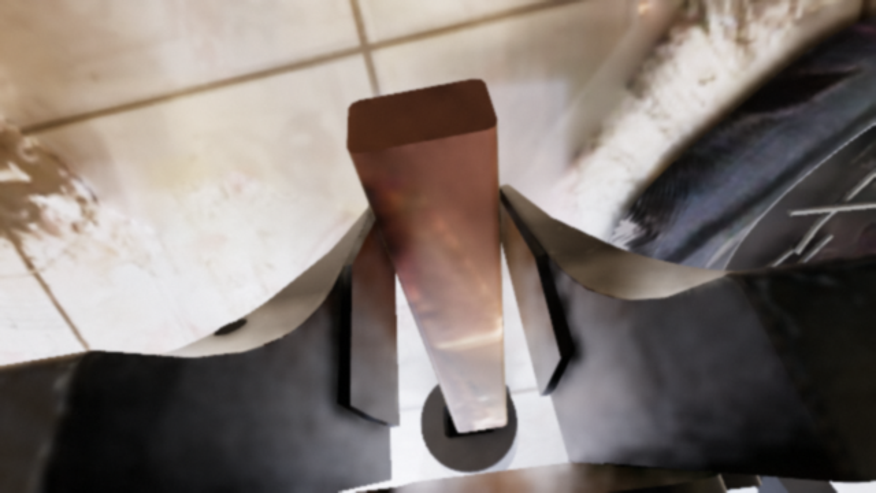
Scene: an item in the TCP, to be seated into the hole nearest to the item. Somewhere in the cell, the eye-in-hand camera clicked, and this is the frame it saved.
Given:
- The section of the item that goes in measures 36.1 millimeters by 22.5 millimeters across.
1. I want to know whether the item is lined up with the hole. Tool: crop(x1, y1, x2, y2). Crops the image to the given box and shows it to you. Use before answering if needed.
crop(420, 330, 560, 470)
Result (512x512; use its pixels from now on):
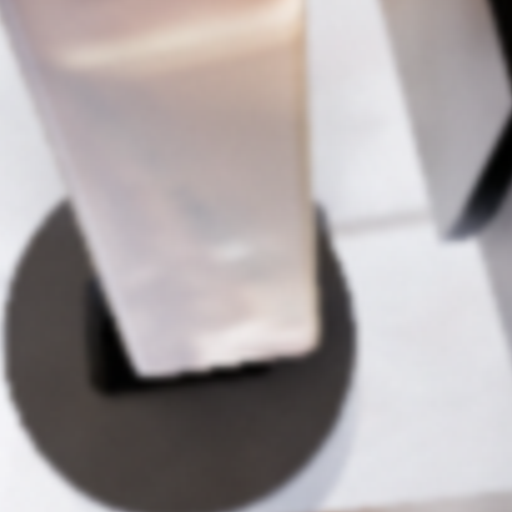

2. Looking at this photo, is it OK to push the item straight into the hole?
Not yet. Move the item 9.2 mm to the left and 3.1 mm further from the camera. Then push it straight in.
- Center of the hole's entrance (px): x=175, y=325
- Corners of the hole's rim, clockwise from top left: x=81, y=279, x=257, y=256, x=275, y=374, x=90, y=397
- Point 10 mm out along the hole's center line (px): x=170, y=310
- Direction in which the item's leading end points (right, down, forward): [0.14, 0.60, 0.79]

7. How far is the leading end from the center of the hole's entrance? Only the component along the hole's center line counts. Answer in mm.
Unclear from this far: roughly 8 to 43 mm. A closer look would settle it.
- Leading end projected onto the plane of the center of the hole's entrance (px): x=223, y=326
